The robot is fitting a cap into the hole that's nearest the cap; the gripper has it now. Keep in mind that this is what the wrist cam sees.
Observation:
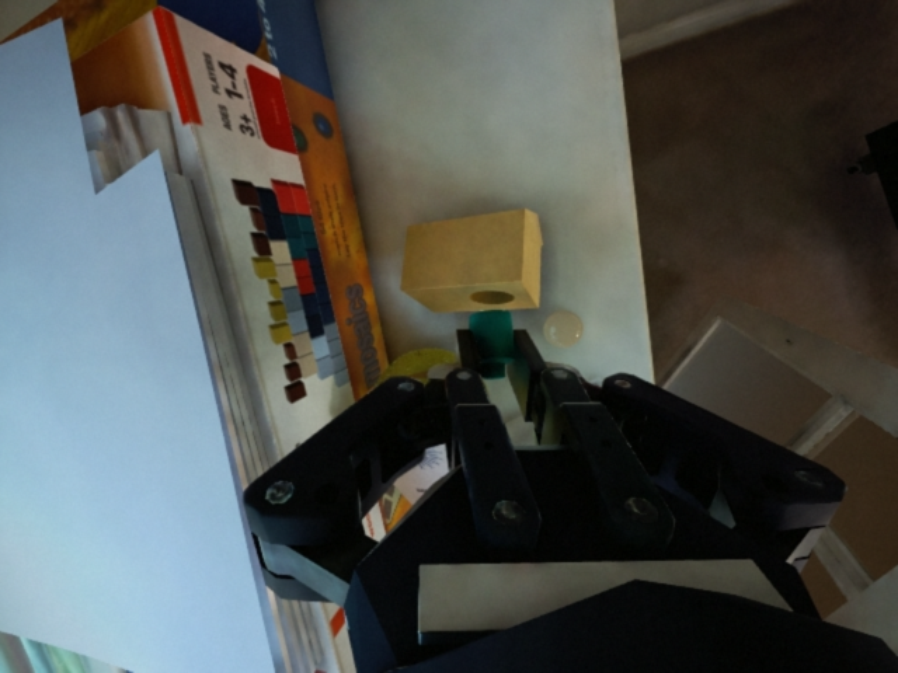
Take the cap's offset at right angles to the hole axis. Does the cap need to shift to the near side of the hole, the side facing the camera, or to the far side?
far

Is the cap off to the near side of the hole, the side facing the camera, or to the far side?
near

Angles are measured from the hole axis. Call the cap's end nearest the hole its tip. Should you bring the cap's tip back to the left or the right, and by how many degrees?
The right, 6°

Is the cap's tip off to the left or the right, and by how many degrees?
The left, 6°

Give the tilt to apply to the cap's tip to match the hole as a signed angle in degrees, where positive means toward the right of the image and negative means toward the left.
+6°
